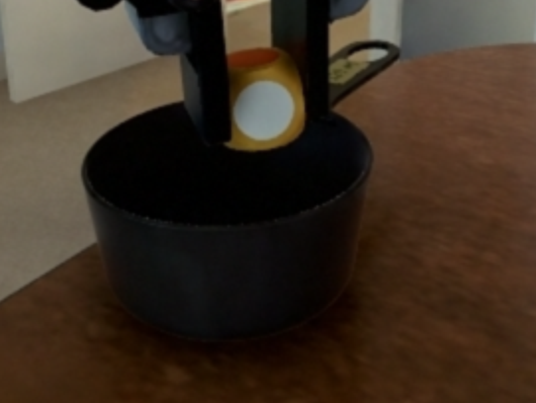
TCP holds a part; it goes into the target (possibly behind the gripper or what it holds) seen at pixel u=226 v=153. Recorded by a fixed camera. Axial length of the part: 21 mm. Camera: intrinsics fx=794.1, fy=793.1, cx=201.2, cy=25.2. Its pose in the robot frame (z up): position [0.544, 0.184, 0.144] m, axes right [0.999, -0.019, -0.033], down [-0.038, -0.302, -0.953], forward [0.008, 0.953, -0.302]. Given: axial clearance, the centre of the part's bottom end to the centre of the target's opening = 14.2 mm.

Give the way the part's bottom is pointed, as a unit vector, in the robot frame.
[0.11, -0.06, -0.99]
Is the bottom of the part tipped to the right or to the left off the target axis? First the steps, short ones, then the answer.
Bottom at x=260, y=136
20 mm back along its center line: x=250, y=63
If it were straight, that would be at x=259, y=64
The difference has a component of 8.7 px to the left
At about 3.95 px/mm, that's 8.7 / 3.95 = 2.2 mm
Its back end leans asin(2.2 / 20) = 6° that way, so its bottom points to the right
Answer: Right
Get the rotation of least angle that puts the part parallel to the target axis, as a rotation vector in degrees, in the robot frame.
[4, 6, 0]
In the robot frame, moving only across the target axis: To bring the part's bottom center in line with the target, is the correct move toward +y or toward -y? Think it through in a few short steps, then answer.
Move to the right ≈ -9.6 mm, along [1.00, -0.06, 0.00]
Move away from the viewer ≈ 18.5 mm, along [0.06, 1.00, 0.00]
y: -9.6 × -0.06 + 18.5 × 1.0 = 19.1 mm
Answer: +y
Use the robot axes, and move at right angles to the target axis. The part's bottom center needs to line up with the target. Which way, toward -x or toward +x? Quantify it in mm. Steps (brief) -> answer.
Move to the right ≈ -9.6 mm, along [1.00, -0.06, 0.00]
Move away from the viewer ≈ 18.5 mm, along [0.06, 1.00, 0.00]
x: -9.6 × 1.0 + 18.5 × 0.06 = -8.5 mm
Answer: -x, 8.5 mm
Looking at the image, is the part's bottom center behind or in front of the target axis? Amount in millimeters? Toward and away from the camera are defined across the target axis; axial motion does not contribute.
In front, 18.5 mm
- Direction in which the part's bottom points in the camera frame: [0.14, 0.96, 0.24]
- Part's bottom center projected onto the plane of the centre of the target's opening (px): x=261, y=184
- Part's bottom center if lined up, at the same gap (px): x=224, y=107
